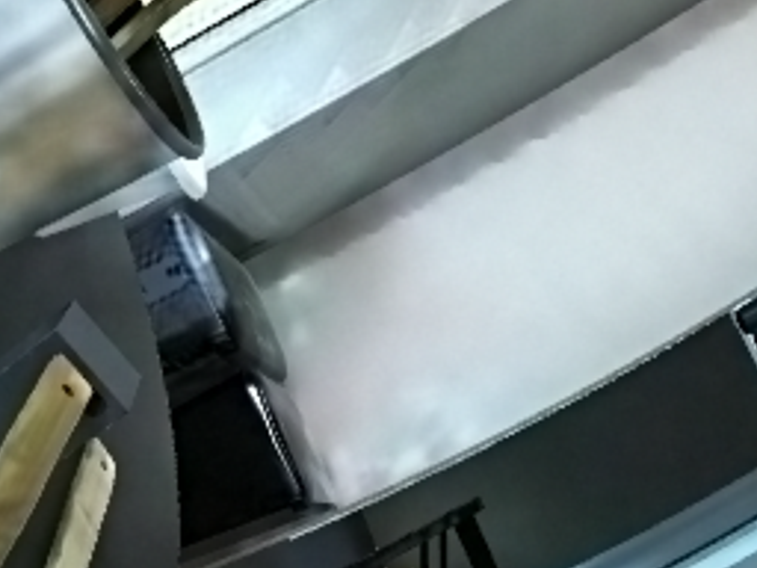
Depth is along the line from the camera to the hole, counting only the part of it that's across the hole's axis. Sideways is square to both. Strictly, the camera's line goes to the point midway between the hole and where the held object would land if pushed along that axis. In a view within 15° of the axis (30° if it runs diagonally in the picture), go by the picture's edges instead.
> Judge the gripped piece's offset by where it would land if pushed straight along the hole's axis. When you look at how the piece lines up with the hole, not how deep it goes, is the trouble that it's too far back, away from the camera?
No
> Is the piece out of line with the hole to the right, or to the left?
left
